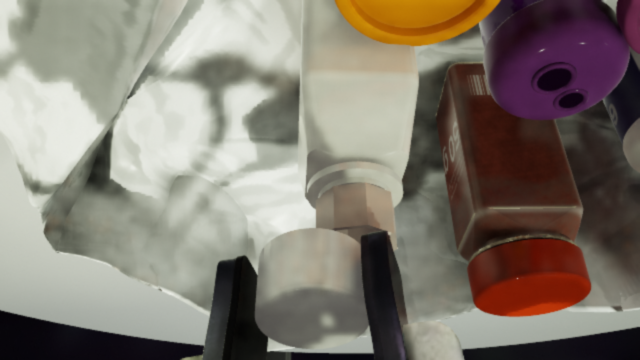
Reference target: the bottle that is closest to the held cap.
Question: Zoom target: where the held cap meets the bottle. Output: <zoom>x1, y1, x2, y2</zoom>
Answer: <zoom>130, 60, 430, 360</zoom>
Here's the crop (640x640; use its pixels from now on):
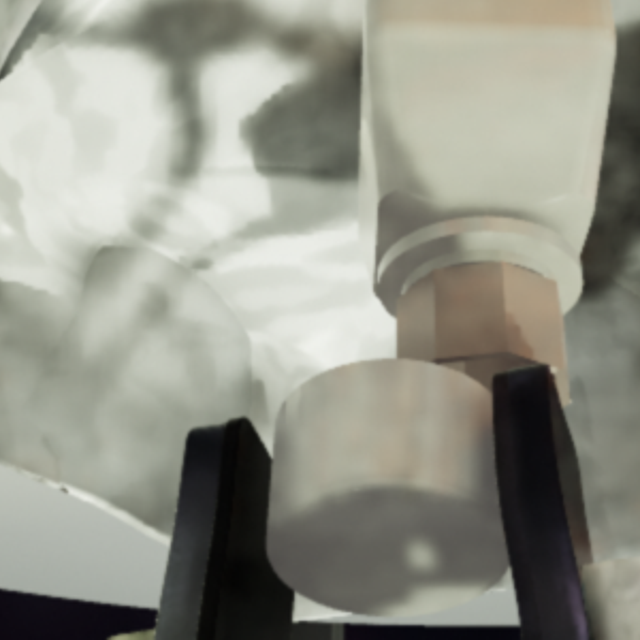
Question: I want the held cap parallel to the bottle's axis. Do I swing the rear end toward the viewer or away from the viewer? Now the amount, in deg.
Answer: away, 12 deg
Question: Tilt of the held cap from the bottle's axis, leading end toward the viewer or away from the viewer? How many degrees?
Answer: away, 12 deg
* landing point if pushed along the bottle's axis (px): (391,371)
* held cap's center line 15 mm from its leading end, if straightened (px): (391,547)
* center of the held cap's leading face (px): (391,435)
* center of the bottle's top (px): (484,396)
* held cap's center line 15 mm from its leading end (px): (390,535)
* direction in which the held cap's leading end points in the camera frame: [0.00, -0.69, 0.72]
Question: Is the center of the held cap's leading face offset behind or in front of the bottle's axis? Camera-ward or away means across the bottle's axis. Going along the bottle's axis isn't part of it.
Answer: in front
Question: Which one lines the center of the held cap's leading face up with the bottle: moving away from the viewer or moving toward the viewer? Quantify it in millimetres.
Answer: away, 8.0 mm
